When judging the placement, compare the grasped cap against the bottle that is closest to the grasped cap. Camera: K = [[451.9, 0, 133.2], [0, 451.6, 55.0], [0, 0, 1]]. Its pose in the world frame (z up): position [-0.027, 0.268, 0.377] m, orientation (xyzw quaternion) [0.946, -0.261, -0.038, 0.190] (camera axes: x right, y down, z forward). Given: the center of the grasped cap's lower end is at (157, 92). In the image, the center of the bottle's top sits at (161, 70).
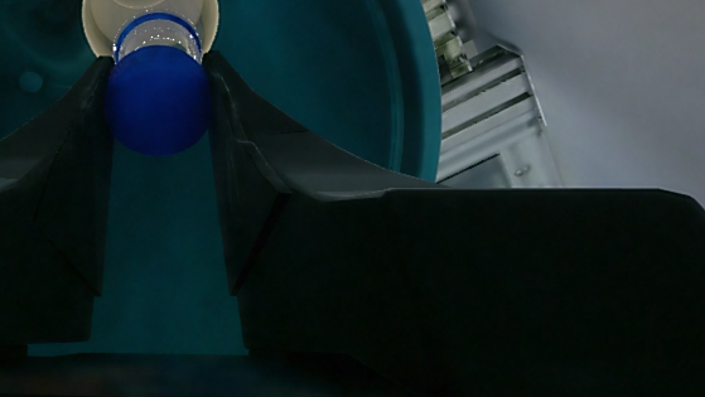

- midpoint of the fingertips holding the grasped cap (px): (157, 48)
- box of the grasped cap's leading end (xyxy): [106, 44, 209, 136]
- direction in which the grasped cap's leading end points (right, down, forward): [0.04, -0.37, 0.93]
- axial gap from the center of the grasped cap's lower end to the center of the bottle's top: 14.7 mm
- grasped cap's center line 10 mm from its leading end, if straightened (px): (160, 108)
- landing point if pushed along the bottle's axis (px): (154, 72)

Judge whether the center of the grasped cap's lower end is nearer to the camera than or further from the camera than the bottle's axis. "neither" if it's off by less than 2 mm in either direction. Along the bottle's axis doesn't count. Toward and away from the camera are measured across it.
neither

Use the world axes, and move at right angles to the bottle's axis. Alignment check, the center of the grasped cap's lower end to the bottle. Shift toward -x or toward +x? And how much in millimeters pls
+x, 2.3 mm

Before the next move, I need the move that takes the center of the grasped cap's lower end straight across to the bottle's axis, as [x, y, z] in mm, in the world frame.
[2.3, -0.6, 0.0]

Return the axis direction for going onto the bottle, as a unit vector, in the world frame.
[0.00, 0.00, -1.00]

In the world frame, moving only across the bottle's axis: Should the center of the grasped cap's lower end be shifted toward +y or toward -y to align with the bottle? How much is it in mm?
-y, 0.6 mm
